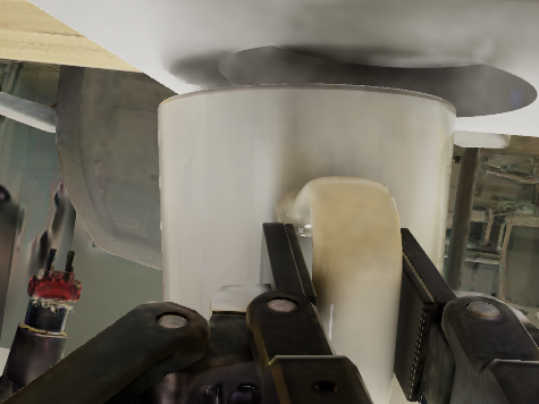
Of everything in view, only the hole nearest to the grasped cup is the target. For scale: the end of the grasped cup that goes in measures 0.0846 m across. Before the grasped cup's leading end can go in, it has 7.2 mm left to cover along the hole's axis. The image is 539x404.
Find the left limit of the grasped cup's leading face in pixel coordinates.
x=159, y=109

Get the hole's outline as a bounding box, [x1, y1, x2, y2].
[218, 43, 537, 117]

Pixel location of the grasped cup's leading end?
x=302, y=109

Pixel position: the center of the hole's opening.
x=369, y=86

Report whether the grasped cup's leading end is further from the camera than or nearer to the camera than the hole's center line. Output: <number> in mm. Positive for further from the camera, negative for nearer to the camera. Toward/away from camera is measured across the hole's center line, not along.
6

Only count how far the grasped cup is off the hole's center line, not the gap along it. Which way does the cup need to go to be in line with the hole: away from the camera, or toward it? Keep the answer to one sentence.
It needs to go toward the camera.

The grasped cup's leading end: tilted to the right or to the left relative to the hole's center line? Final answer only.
left

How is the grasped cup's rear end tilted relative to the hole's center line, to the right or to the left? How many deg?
6° right

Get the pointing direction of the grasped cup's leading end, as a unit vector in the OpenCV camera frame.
[0.03, -1.00, 0.01]

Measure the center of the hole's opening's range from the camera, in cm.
22.0 cm

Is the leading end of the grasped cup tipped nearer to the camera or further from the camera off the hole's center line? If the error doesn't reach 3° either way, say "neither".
neither

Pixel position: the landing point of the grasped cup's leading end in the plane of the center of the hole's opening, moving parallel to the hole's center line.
x=305, y=84
